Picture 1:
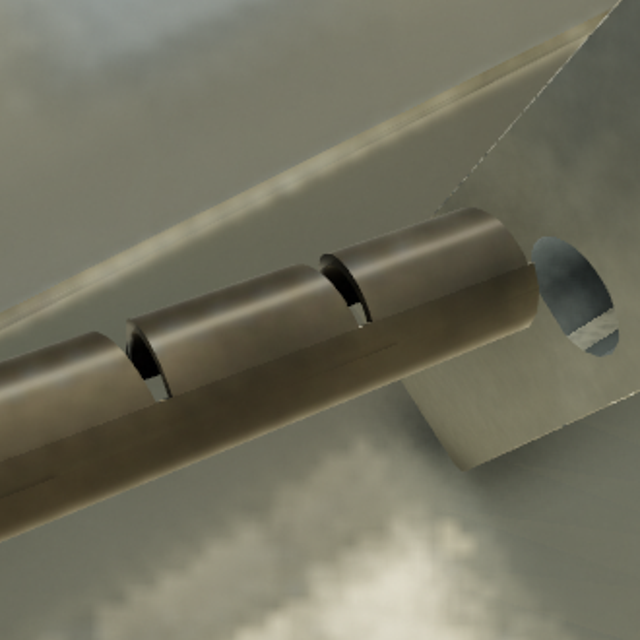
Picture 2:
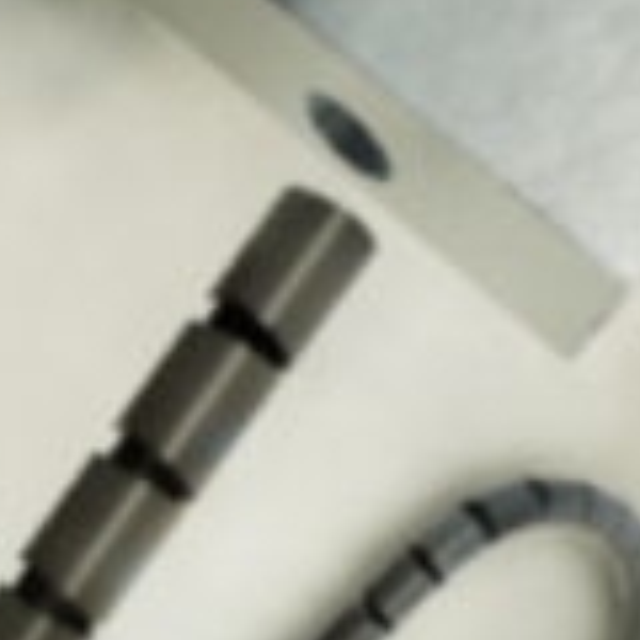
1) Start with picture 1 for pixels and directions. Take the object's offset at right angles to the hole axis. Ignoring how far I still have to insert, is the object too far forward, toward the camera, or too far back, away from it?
It's too far forward.
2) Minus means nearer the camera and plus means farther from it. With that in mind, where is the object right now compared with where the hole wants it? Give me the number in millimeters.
-5.4 mm
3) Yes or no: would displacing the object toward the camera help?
No
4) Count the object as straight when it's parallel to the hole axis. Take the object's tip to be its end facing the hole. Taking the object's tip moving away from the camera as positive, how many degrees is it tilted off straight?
7.9°
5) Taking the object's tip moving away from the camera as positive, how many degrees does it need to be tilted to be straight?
-7.9°
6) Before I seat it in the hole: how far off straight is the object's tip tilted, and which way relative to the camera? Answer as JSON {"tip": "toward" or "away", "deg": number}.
{"tip": "away", "deg": 7.9}
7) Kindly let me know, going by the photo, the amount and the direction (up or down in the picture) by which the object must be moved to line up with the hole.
Down, 5.4 mm
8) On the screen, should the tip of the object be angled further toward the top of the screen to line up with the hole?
Yes
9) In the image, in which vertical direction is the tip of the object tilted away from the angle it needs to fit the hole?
Down
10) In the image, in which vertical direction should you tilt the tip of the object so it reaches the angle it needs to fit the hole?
Up
